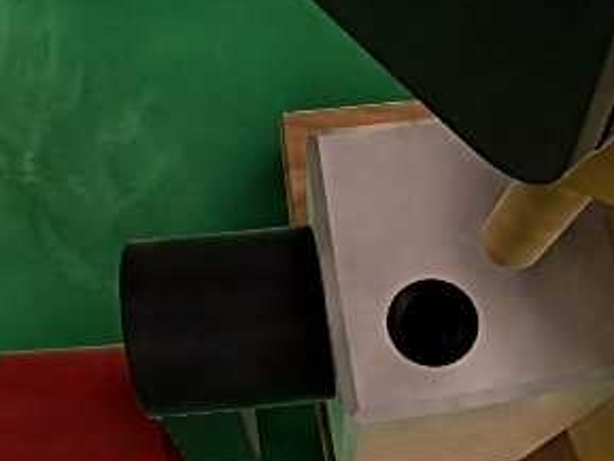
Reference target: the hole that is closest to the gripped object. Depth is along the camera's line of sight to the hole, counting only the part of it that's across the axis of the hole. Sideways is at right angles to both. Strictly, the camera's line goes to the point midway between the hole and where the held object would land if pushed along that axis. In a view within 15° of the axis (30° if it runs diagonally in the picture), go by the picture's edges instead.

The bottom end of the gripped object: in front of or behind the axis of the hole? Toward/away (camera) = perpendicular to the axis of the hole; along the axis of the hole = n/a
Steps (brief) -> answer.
Lower end at [510, 242], hole at [433, 322]
Gap along the axis ≈ 10.3 mm
Pushed straight in, it lands at [490, 280]
Its miss has a component of 61.4 px away from the viewer
Scale that way ≈ 10.76 px/mm
Offset = 61.4 / 10.76 = 5.7 mm
=> Behind
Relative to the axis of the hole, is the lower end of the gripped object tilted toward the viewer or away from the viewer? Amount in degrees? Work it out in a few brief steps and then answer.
Lower end at [510, 242]
10 mm back along its center line: [543, 198]
If it were straight, that would be at [534, 193]
The difference has a component of 0.9 px toward the viewer
At about 12.89 px/mm, that's 0.9 / 12.89 = 0.1 mm
Its back end leans asin(0.1 / 10) = 1° that way, so its lower end points away from the viewer
=> Away, 1°
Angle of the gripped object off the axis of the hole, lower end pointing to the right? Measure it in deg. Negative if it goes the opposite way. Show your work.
Lower end at [510, 242]
10 mm back along its center line: [543, 198]
If it were straight, that would be at [534, 193]
The difference has a component of 10.2 px to the right
At about 14.31 px/mm, that's 10.2 / 14.31 = 0.7 mm
Its back end leans asin(0.7 / 10) = 4° that way, so its lower end points to the left
=> -4
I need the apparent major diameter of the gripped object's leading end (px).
63 px
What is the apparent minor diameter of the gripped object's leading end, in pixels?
58 px
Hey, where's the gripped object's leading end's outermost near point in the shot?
[498, 269]
